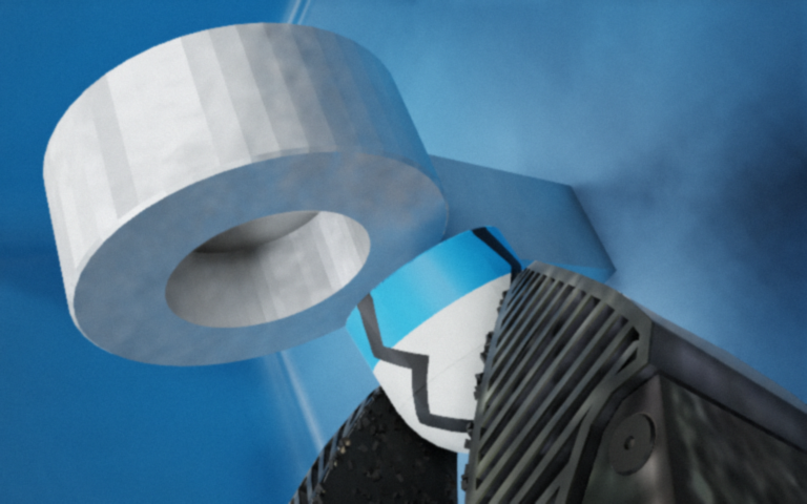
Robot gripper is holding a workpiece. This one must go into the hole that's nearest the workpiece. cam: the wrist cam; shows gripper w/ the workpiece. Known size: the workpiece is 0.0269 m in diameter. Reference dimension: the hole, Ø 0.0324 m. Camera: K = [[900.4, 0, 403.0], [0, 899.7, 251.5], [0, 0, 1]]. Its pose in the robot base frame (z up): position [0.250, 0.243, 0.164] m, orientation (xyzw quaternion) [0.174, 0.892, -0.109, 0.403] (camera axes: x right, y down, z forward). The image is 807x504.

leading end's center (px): [422, 279]
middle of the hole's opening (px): [270, 273]
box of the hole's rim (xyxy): [165, 210, 370, 327]
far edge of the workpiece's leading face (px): [421, 303]
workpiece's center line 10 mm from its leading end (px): [459, 335]
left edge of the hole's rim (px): [170, 310]
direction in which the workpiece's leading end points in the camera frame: [-0.53, -0.80, 0.27]
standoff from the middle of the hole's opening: 11 mm
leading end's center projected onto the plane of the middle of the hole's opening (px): [397, 218]
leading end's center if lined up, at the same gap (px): [291, 336]
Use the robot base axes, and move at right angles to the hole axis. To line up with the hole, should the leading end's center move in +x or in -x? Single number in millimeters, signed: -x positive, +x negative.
-16
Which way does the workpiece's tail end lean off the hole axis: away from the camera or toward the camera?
away
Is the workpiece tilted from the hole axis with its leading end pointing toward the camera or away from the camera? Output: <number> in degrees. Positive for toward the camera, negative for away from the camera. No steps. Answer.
11
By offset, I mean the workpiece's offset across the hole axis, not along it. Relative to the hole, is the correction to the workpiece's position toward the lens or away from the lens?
Away from the lens
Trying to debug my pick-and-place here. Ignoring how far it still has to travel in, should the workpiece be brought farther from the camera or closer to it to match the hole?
Farther
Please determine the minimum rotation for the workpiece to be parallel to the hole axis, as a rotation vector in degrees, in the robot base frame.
[16, 3, 0]
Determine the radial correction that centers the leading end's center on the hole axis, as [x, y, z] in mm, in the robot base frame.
[15.9, 3.1, 13.9]
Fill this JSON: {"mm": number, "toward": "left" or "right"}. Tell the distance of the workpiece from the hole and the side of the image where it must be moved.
{"mm": 21, "toward": "left"}
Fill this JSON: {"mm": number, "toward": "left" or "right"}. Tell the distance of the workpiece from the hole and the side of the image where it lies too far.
{"mm": 21, "toward": "right"}
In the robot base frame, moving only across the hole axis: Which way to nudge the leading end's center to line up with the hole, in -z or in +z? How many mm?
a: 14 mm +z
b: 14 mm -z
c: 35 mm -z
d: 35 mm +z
a
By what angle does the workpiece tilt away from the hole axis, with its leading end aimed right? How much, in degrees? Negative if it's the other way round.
-12
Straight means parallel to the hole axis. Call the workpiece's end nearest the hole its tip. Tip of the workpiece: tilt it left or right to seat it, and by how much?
Right by 12°
